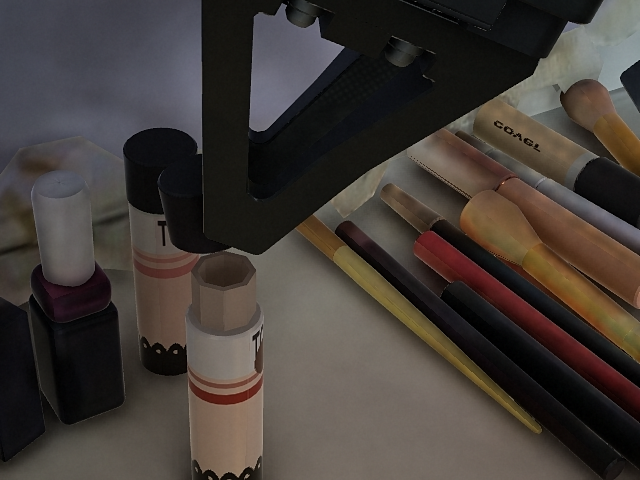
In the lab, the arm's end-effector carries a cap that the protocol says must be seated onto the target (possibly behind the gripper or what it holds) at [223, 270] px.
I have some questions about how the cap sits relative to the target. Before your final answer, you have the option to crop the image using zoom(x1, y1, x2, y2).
zoom(130, 120, 340, 330)
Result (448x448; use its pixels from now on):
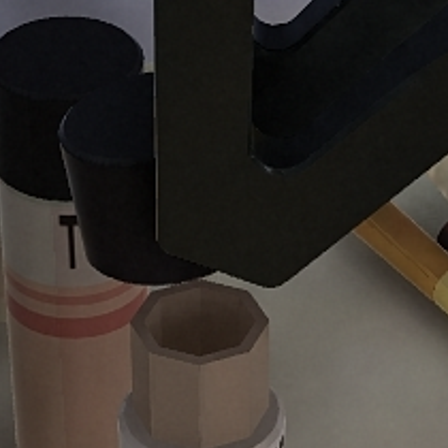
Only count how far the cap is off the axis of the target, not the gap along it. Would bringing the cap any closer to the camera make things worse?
No
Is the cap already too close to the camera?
No
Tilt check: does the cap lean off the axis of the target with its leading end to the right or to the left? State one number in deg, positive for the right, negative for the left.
9
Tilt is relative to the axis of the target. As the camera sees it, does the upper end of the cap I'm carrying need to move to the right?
Yes
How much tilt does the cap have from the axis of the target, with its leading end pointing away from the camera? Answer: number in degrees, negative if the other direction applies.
-4
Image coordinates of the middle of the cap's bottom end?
(174, 238)
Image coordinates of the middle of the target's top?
(200, 321)
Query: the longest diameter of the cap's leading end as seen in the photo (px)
180
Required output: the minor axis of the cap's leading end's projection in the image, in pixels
94
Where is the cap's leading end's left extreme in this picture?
(85, 252)
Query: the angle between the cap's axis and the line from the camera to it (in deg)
58
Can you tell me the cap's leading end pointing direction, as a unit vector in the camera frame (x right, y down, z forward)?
[0.13, 0.83, 0.54]
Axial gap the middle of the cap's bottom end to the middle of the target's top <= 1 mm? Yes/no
No
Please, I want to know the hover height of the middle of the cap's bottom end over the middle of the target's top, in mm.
9.0
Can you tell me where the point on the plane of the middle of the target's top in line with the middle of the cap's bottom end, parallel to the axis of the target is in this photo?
(176, 303)
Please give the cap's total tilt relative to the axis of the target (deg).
10
